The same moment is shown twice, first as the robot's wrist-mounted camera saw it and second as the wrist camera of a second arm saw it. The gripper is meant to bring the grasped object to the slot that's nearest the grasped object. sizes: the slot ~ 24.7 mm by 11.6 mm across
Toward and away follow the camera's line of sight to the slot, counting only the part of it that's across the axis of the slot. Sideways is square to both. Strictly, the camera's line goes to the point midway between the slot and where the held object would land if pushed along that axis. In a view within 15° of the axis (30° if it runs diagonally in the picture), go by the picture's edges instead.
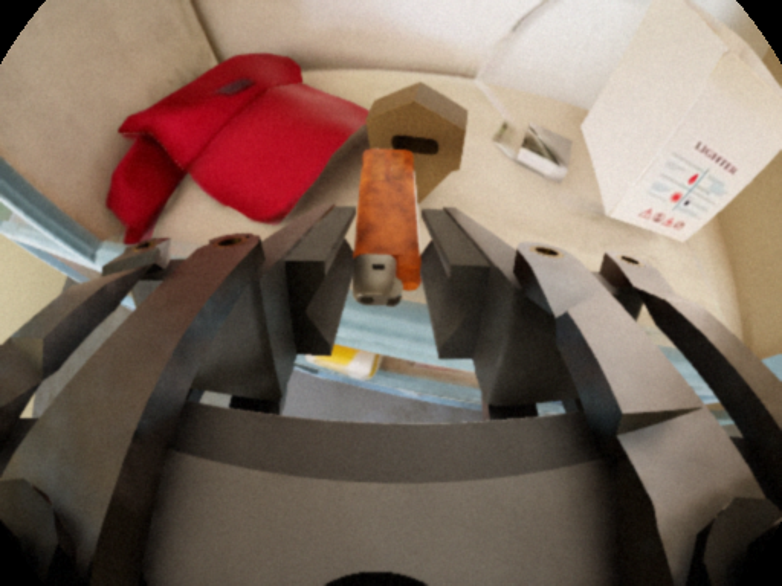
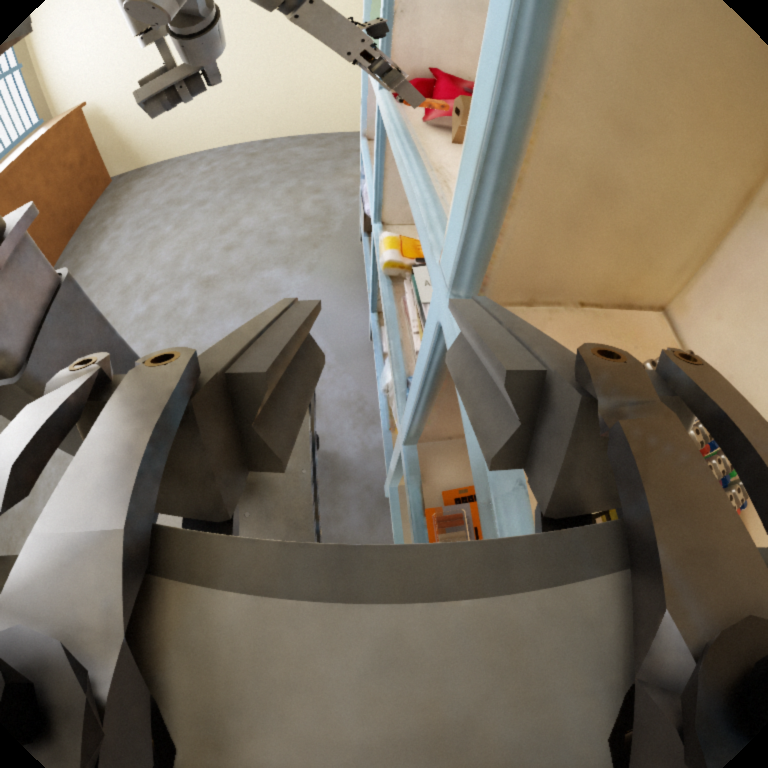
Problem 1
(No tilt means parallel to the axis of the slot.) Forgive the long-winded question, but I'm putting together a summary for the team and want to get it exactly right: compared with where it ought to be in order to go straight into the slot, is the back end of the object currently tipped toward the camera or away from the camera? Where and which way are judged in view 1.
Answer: Toward
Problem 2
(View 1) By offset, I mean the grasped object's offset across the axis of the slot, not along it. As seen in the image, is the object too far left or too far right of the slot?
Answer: Too far left
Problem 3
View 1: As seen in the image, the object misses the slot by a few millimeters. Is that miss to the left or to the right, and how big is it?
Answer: To the left, 11 mm
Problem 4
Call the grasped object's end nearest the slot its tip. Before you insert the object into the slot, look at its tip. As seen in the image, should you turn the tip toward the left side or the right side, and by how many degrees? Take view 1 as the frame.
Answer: The right side, 10.5 degrees
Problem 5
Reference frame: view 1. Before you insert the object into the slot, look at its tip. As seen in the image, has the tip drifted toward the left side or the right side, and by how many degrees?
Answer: The left side, 10.5 degrees
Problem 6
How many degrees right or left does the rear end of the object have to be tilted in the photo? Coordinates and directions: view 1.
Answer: 10.5° left.
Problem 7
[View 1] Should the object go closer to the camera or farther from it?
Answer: Farther
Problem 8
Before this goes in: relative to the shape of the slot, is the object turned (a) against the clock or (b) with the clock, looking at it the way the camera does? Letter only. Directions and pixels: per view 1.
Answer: b
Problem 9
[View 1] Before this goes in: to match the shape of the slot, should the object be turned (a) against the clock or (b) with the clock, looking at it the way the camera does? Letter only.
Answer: a
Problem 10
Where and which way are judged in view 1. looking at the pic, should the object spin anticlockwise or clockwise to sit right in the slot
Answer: anticlockwise
